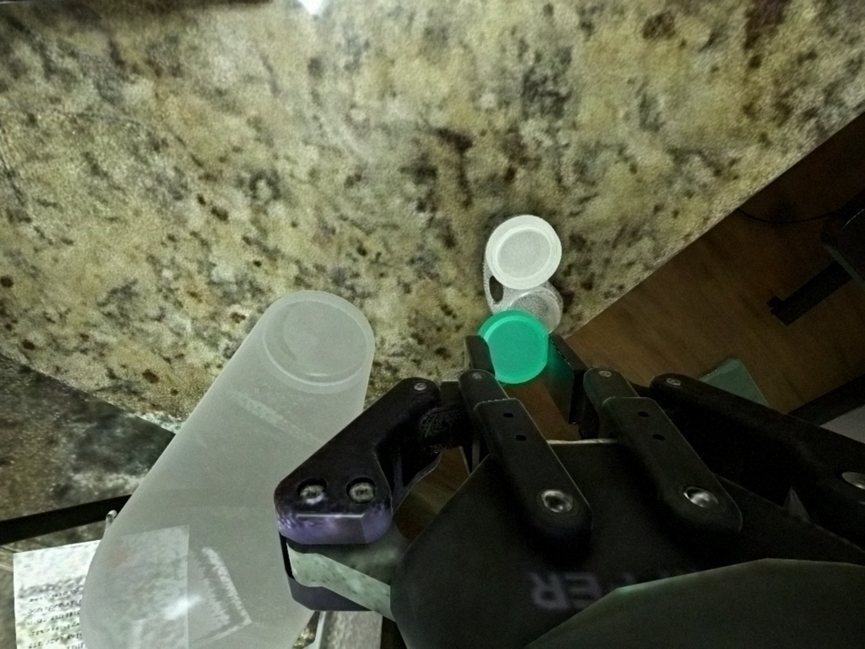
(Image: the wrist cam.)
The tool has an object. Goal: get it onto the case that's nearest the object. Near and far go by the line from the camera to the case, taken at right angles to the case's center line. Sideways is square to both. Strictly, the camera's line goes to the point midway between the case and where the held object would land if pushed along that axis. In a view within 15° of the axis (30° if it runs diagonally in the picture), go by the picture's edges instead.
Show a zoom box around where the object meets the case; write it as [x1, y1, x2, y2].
[380, 230, 580, 430]
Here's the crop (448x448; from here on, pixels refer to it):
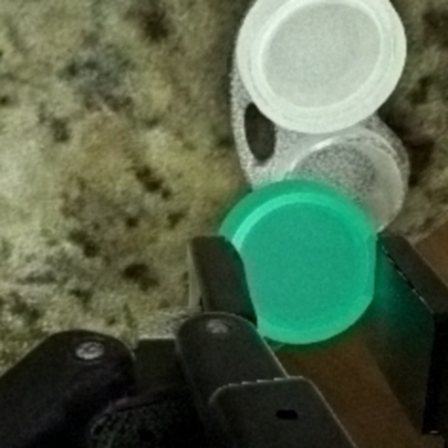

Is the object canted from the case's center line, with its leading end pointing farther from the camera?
yes

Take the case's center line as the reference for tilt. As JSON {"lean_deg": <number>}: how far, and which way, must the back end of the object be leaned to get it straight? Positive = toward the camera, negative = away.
{"lean_deg": -22}

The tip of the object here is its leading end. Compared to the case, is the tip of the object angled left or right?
Left.
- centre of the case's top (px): (341, 195)
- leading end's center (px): (292, 258)
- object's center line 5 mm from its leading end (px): (298, 263)
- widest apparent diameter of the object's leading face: 160 px
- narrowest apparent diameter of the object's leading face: 153 px
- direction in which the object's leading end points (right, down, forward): [-0.01, -0.14, 0.99]
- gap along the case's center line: 16.4 mm
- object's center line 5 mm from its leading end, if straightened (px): (297, 273)
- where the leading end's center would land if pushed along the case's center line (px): (277, 213)
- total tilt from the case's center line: 24 deg
